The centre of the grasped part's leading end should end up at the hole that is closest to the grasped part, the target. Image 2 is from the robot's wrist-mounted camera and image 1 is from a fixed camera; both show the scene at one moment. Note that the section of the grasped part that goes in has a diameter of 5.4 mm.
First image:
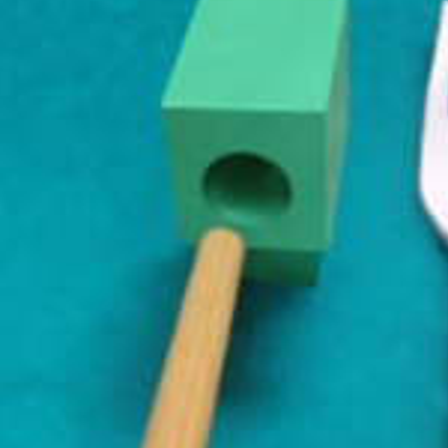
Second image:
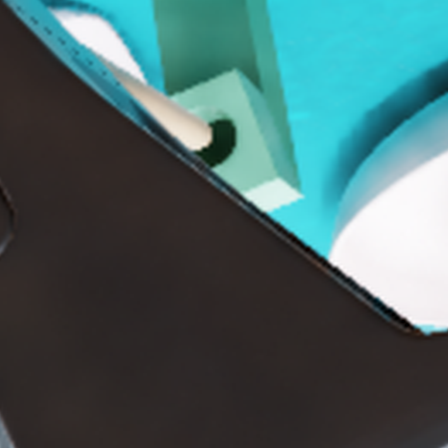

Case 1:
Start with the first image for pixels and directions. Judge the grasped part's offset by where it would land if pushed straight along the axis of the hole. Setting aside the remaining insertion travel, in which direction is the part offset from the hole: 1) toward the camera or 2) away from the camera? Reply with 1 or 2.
1
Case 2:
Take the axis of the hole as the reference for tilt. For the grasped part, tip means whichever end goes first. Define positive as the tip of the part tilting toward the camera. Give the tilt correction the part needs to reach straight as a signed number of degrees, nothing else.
2
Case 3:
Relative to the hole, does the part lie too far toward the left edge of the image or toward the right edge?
It lies too far toward the left edge.
